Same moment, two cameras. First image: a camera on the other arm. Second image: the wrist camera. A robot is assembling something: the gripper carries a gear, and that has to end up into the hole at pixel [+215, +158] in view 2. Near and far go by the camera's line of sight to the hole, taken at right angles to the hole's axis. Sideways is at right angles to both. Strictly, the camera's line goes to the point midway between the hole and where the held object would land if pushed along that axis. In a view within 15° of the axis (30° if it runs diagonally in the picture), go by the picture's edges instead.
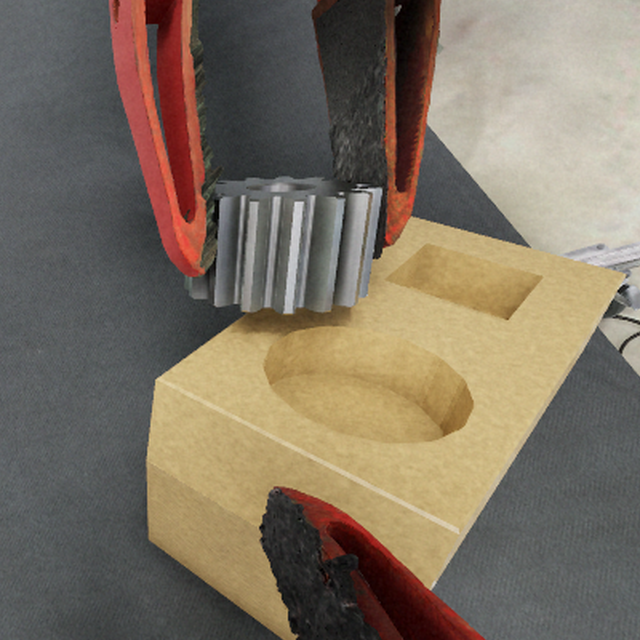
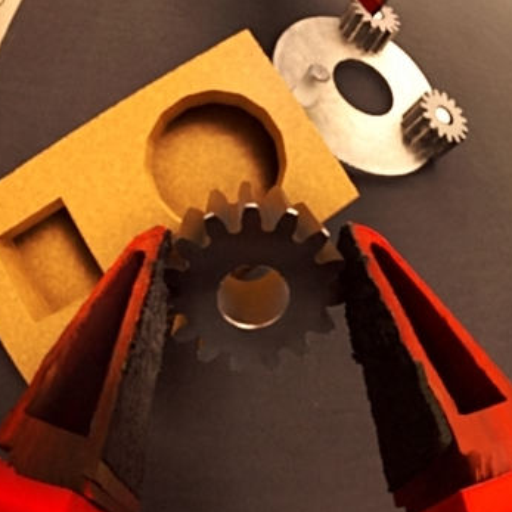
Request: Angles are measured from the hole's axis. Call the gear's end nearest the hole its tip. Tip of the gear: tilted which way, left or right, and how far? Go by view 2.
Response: 2° to the right

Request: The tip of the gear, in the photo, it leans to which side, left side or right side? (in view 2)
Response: right

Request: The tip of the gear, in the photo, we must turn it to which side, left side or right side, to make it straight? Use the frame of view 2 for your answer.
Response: left

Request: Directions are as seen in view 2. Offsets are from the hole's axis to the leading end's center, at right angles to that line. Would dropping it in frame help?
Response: No

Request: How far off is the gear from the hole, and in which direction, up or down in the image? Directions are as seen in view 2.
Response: 28.2 mm down

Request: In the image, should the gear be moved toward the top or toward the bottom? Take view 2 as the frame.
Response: Top

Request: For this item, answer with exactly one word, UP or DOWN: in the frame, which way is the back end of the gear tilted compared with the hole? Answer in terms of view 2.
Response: DOWN

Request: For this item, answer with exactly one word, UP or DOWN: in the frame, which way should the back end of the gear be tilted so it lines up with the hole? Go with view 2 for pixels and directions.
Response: UP

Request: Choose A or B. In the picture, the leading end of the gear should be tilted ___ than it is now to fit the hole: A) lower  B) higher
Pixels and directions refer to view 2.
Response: A

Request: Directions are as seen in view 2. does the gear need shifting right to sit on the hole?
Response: no

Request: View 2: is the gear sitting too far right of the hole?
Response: yes

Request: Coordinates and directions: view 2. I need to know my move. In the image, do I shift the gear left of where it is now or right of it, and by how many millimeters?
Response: Left of it, 9.1 mm
